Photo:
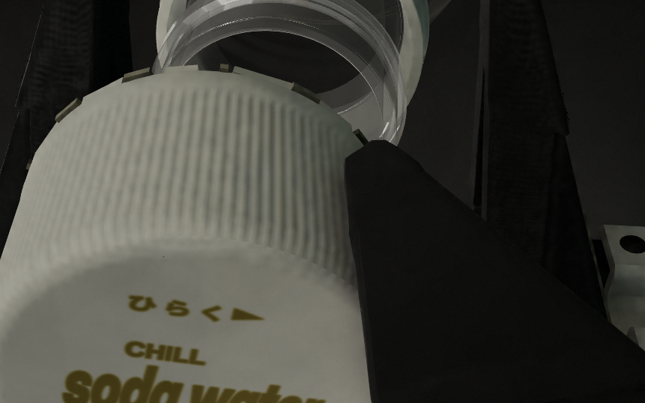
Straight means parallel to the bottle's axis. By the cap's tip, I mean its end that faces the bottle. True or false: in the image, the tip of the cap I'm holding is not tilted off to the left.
False
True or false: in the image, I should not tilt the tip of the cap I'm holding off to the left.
True
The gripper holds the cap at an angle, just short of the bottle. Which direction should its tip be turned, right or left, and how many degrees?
Right, 7 degrees
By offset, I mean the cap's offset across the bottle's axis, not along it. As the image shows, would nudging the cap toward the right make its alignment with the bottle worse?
No
